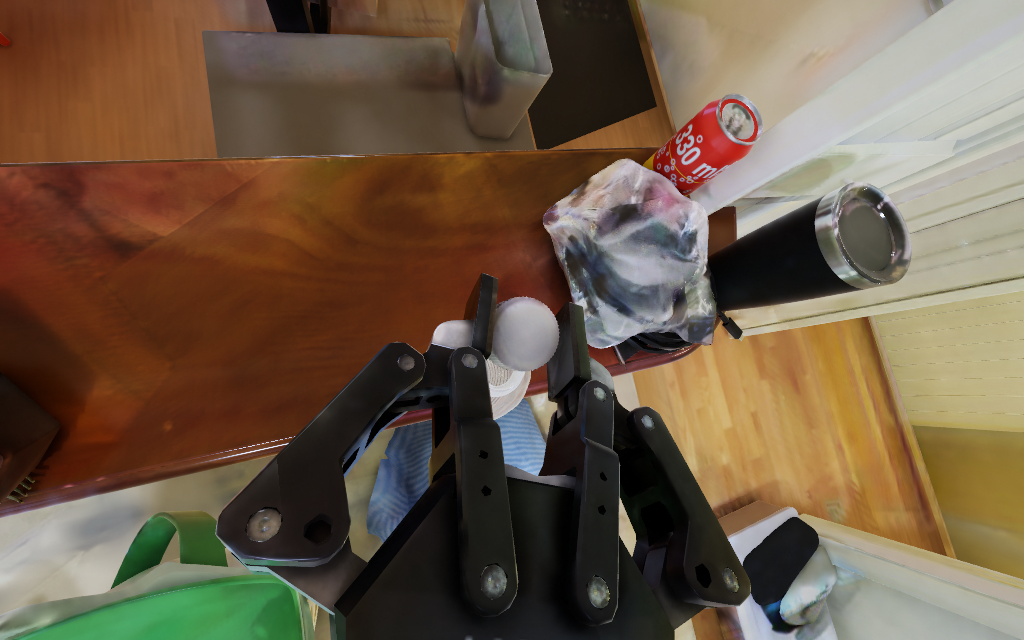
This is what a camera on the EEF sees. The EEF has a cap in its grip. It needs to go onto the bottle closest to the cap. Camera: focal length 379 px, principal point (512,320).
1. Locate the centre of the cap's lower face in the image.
(514,335)
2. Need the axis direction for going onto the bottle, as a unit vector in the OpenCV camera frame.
[-0.27, 0.18, 0.95]
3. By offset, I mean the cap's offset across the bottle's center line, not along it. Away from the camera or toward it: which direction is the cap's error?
Away from the camera.
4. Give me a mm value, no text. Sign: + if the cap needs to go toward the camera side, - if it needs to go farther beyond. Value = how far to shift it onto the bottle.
3.8
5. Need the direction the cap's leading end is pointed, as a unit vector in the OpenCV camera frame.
[-0.29, 0.08, 0.95]
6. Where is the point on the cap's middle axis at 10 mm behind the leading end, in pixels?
(521,334)
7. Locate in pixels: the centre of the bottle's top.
(501,363)
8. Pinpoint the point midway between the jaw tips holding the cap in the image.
(523,302)
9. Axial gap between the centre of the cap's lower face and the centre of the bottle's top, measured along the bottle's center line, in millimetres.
Unclear when looking along the axis: probably 6 to 25 mm. A side view would help.
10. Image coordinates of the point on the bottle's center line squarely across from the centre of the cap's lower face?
(514,360)
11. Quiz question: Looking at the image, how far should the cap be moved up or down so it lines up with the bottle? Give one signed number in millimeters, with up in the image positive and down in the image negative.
-9.9 mm
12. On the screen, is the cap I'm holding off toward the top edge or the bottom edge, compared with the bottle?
top
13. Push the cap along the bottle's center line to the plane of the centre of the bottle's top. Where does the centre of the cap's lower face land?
(501,341)
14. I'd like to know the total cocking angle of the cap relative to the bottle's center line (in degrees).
6
